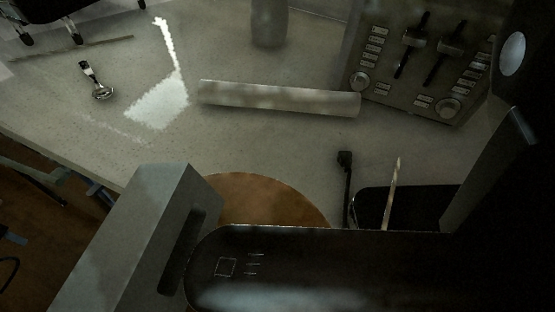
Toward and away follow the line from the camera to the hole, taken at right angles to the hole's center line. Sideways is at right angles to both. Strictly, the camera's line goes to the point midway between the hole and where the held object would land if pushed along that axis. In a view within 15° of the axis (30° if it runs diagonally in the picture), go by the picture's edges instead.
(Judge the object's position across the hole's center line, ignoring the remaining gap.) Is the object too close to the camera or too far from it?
Too close

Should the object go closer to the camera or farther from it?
Farther

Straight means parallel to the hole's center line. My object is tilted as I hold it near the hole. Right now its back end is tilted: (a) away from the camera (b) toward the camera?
b

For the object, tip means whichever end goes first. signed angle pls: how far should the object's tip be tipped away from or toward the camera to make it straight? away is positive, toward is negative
-7°

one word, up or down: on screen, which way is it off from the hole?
down
